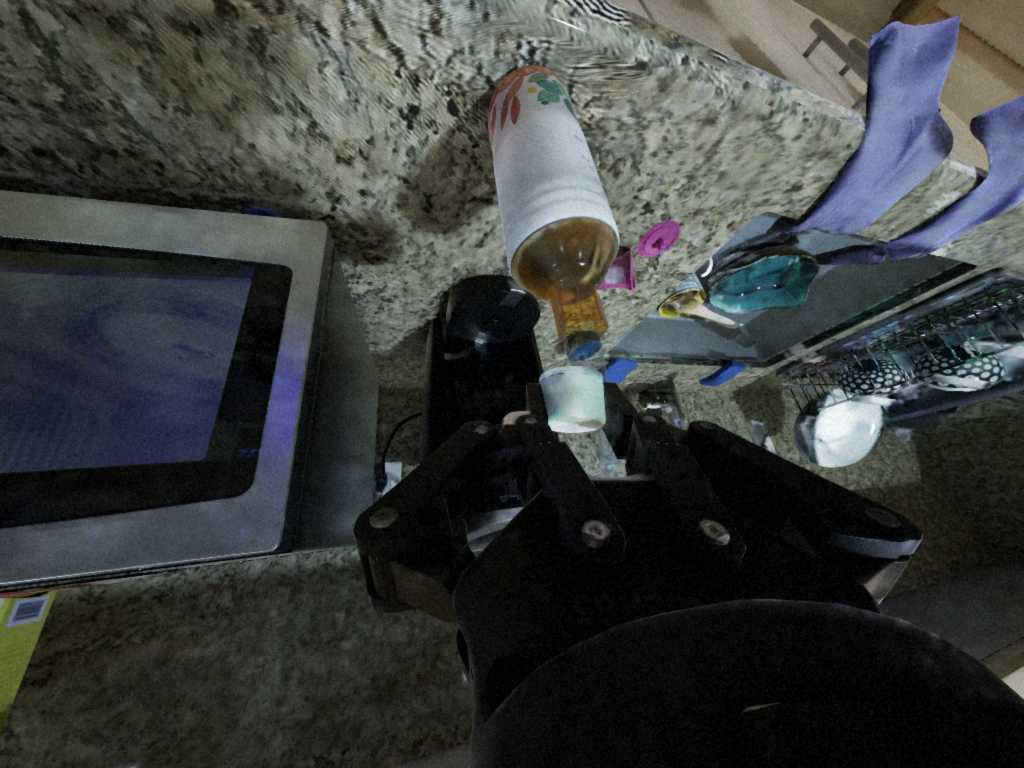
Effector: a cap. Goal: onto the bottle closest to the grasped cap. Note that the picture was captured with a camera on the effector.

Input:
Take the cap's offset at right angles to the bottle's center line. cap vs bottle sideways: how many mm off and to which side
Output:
12 mm, left

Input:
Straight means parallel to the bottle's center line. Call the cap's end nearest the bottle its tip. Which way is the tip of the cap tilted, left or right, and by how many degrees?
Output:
Right, 10 degrees

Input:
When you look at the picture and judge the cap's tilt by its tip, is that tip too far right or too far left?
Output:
The tip is too far right.
